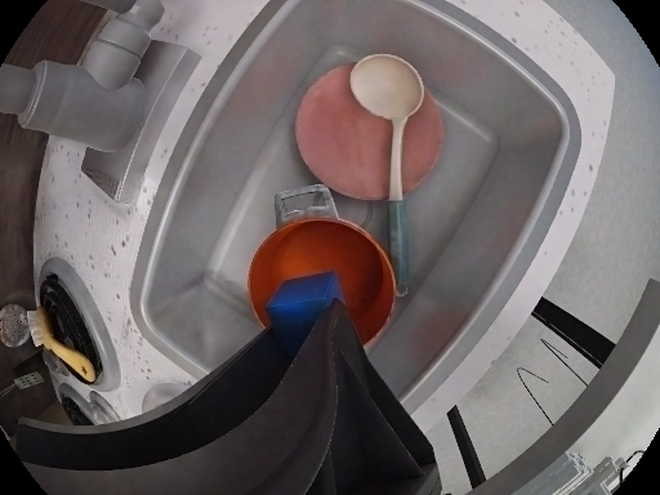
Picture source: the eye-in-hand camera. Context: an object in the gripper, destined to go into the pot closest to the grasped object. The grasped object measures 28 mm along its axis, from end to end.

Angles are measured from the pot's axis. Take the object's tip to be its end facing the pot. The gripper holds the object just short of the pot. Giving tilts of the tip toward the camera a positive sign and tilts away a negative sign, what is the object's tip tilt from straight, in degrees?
+8°
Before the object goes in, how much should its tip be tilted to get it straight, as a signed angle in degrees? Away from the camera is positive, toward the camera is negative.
+8°
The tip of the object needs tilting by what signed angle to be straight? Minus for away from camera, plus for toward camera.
-8°
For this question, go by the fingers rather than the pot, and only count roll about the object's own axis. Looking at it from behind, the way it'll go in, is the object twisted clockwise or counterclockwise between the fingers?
clockwise
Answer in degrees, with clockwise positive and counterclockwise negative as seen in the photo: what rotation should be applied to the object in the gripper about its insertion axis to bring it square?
-12°
